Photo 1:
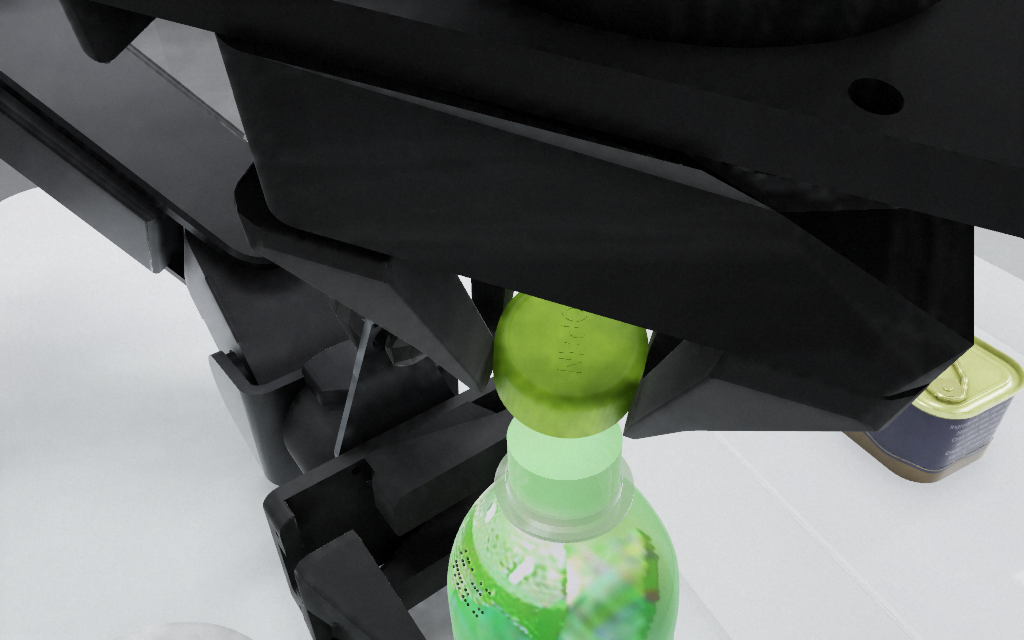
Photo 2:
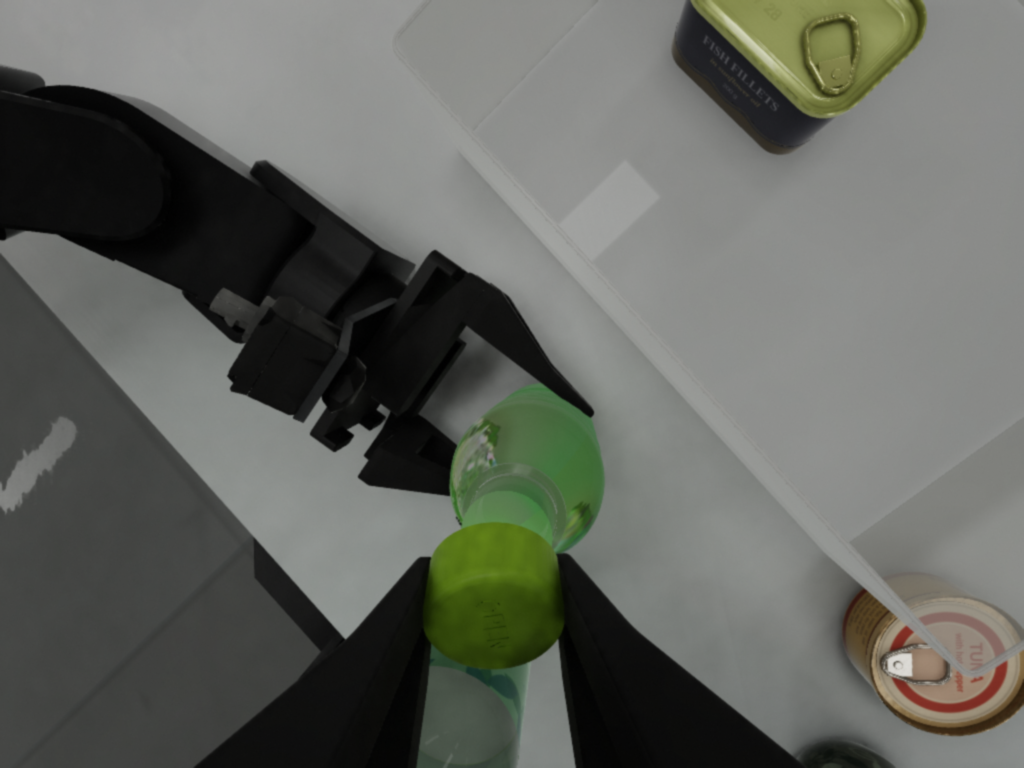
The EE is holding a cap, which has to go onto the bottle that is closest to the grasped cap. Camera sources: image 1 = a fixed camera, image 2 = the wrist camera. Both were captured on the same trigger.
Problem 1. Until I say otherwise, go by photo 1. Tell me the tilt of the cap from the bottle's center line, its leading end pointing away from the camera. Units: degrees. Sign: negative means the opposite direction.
+22
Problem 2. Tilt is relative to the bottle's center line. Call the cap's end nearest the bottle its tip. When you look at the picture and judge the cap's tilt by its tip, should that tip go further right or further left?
The tip should go further right.
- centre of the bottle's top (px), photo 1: (564, 435)
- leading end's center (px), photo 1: (566, 369)
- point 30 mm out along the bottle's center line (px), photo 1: (567, 328)
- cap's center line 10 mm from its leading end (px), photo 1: (570, 346)
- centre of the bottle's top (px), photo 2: (506, 536)
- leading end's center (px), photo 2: (494, 572)
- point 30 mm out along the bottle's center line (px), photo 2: (485, 596)
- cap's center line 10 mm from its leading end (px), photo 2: (494, 610)
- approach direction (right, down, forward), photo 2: [0.13, -0.08, 0.99]
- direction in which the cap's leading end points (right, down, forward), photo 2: [-0.03, -0.42, 0.91]
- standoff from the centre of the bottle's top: 20 mm
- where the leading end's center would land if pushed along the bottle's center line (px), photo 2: (506, 537)
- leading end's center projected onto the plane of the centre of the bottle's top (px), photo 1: (564, 436)
